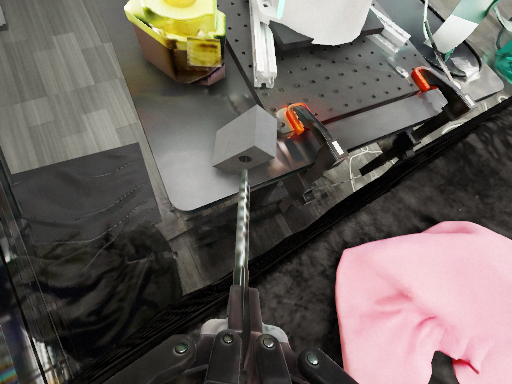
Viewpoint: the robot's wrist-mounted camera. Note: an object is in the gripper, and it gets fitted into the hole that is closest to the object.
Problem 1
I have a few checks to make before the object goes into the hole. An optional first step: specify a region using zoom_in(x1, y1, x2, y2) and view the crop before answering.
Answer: zoom_in(190, 120, 290, 220)
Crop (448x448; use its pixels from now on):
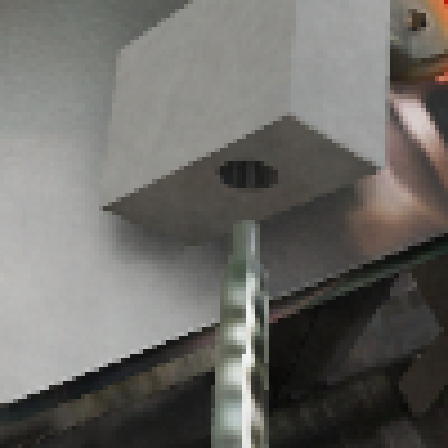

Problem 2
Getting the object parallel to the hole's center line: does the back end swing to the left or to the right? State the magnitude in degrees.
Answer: Left, 2°

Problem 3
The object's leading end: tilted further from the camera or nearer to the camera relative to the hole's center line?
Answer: Further

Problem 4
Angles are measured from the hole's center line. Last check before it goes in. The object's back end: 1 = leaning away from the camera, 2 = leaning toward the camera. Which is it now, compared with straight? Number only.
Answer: 2
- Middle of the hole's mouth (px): [248, 175]
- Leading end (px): [246, 228]
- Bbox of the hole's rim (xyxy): [216, 159, 279, 190]
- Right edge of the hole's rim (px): [279, 178]
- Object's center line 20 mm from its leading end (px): [243, 303]
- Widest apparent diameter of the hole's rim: 63 px
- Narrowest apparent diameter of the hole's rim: 30 px
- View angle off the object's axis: 50°
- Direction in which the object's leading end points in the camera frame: [0.00, -0.82, 0.57]
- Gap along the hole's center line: 15 mm
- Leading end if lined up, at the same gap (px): [243, 235]
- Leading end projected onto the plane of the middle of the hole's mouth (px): [250, 168]
